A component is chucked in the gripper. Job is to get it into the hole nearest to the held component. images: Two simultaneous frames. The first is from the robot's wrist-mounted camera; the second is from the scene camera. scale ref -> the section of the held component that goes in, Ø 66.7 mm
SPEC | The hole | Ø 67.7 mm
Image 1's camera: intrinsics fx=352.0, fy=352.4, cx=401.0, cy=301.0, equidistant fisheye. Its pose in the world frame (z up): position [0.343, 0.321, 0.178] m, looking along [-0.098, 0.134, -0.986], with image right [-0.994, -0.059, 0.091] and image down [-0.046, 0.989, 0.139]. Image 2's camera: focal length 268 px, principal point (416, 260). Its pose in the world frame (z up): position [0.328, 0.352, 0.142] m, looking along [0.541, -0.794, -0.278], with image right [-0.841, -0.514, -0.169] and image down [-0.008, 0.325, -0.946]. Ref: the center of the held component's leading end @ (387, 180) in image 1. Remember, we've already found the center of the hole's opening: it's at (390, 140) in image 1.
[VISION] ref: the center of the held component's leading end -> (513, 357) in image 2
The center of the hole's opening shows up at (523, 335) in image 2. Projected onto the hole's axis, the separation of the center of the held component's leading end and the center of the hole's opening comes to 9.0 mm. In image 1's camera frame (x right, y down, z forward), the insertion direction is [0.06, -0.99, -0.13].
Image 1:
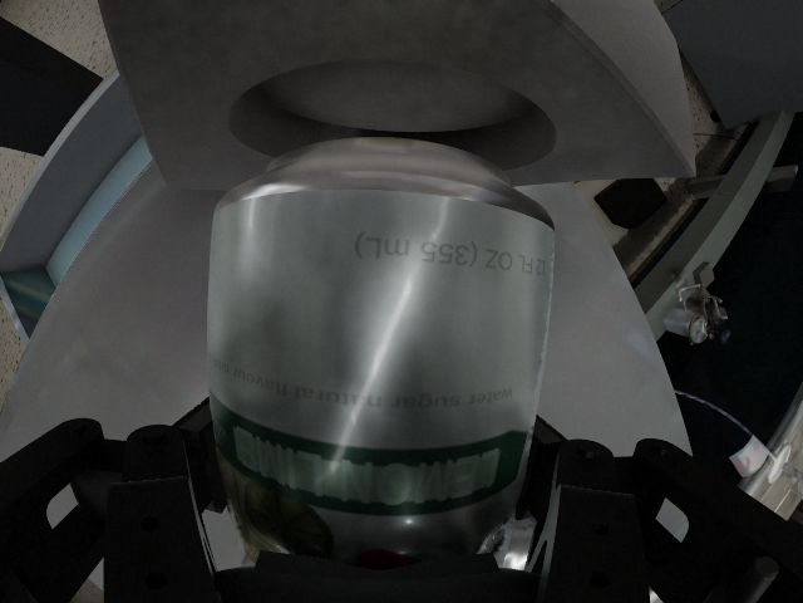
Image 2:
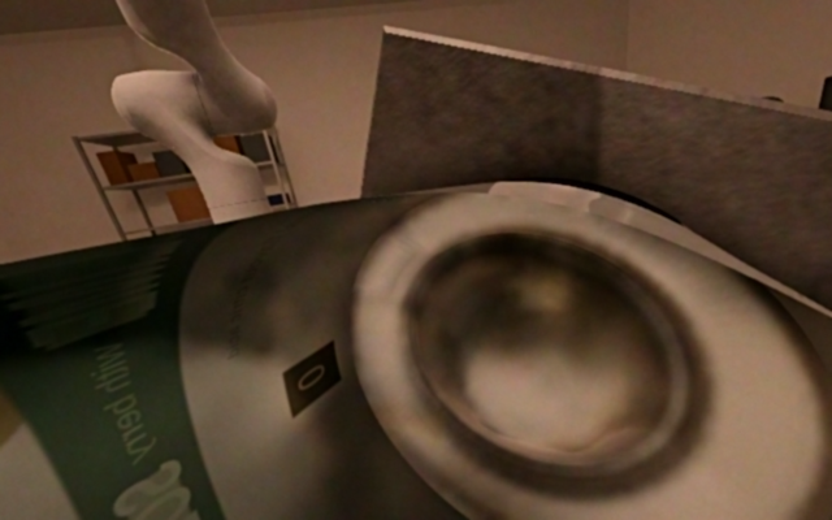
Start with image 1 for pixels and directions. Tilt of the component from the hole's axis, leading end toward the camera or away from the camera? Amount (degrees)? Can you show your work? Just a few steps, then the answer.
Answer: Leading end at (387, 180)
50 mm back along its center line: (373, 419)
If it were straight, that would be at (375, 411)
The difference has a component of 8.8 px toward the camera
At about 2.0 px/mm, that's 8.8 / 2.0 = 4.4 mm
Its back end leans asin(4.4 / 50) = 5° that way, so its leading end points away from the camera
Answer: away, 5°
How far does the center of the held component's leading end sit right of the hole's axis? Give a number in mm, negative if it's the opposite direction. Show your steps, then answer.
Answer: Leading end at (387, 180), hole at (390, 140)
Gap along the axis ≈ 9.0 mm
Pushed straight in, it lands at (389, 139)
Its miss has a component of 0.7 px left
Scale that way ≈ 4.76 px/mm
Offset = 0.7 / 4.76 = 0.1 mm
Answer: -0.1
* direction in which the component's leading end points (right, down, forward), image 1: [0.06, -1.00, -0.05]
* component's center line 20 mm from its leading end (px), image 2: (478, 435)
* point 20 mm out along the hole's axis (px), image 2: (499, 401)
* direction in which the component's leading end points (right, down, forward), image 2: [0.53, -0.24, 0.81]
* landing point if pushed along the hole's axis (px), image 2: (522, 332)
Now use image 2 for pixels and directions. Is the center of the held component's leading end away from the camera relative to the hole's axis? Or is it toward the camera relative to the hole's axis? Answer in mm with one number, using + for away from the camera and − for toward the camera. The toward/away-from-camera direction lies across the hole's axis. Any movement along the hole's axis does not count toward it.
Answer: -0.5
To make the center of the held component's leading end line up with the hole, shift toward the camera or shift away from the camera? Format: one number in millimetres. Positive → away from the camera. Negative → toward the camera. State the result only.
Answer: 0.5
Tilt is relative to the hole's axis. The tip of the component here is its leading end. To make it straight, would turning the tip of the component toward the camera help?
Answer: Yes
